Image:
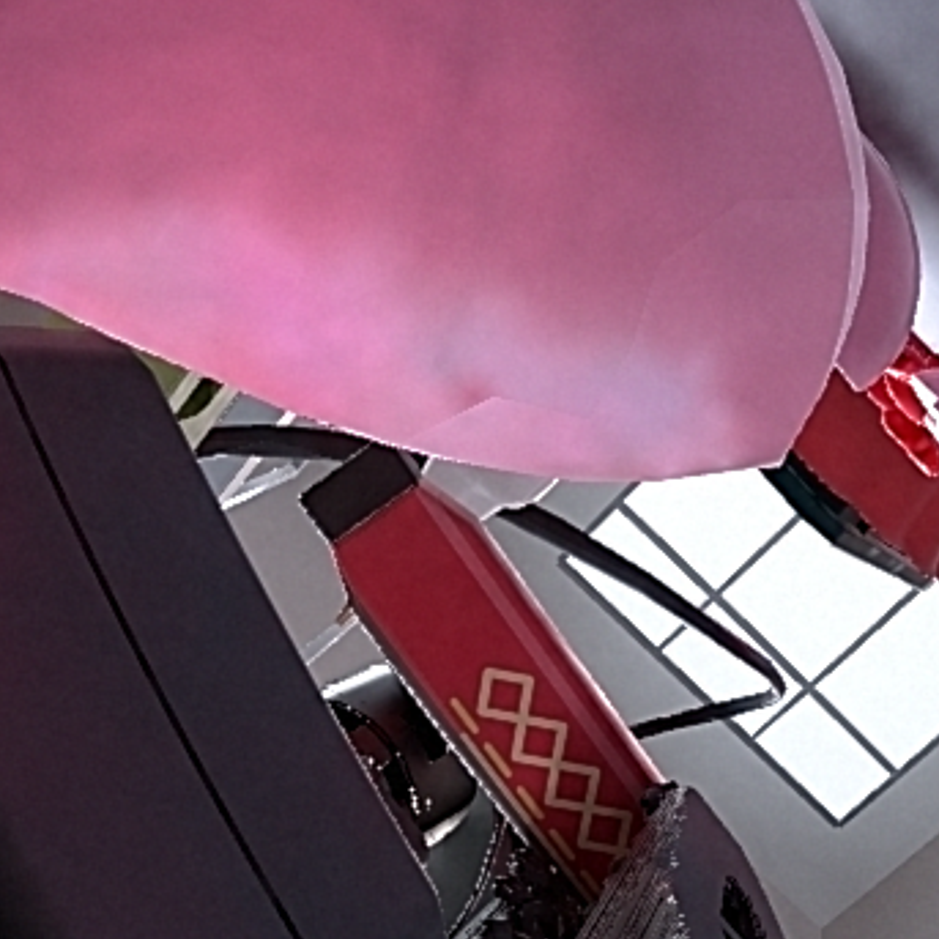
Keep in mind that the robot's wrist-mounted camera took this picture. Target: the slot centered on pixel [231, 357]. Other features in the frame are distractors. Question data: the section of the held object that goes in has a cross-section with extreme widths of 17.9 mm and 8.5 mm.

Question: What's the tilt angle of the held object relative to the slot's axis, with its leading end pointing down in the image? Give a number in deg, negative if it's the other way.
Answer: -12
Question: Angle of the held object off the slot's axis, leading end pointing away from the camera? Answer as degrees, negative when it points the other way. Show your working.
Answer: If it were straight, the held object would be seen about 83° from end-on
It's seen about 89° from end-on
Its tail end leans 89 - 83 = 6° away from the camera, so its leading end points toward the camera
Final answer: -6
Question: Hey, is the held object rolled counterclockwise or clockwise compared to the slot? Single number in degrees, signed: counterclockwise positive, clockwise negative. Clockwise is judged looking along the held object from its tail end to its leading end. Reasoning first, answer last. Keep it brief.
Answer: Across its leading end, its midline runs from (299, 494) to (388, 430)
Matched to the slot, that would run from (302, 492) to (386, 431)
So it's rolled about 10° clockwise
Final answer: -10
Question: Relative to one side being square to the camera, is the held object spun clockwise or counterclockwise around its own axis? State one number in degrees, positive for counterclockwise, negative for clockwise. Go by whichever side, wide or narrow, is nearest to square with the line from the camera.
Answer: 12
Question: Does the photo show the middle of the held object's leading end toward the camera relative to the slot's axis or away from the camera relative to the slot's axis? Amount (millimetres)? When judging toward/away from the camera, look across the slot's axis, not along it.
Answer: 12.3 mm away
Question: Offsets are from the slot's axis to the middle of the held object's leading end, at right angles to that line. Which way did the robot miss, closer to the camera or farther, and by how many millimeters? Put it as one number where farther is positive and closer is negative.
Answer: +12.3 mm
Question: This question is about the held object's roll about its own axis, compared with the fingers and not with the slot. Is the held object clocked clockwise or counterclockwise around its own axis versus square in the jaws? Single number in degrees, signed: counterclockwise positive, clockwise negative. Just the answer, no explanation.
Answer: -15
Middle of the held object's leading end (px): (343, 462)
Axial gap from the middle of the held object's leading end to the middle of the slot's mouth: 16.0 mm
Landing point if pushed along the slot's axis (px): (250, 375)
